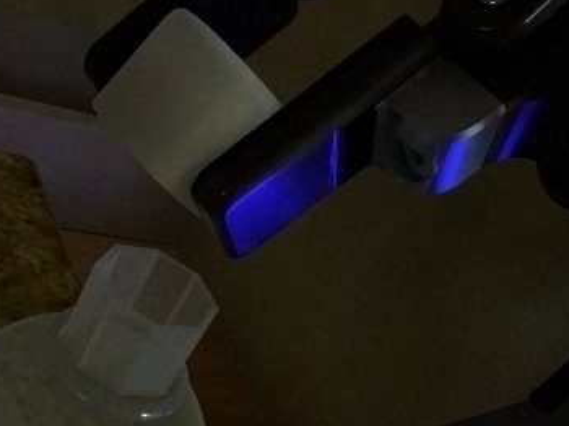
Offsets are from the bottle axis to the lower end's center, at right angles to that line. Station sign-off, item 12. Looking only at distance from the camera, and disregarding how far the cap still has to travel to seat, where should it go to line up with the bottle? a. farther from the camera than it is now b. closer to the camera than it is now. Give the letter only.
b

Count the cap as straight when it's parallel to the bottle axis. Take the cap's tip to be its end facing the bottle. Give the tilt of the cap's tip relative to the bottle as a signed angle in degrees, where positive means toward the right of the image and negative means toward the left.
-16.8°

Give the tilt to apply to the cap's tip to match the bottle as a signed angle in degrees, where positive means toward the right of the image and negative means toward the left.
+16.8°

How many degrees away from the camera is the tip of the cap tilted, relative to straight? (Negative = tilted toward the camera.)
-18.0°

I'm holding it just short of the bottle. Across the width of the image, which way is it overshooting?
To the left.

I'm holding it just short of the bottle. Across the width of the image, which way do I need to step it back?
To the right.
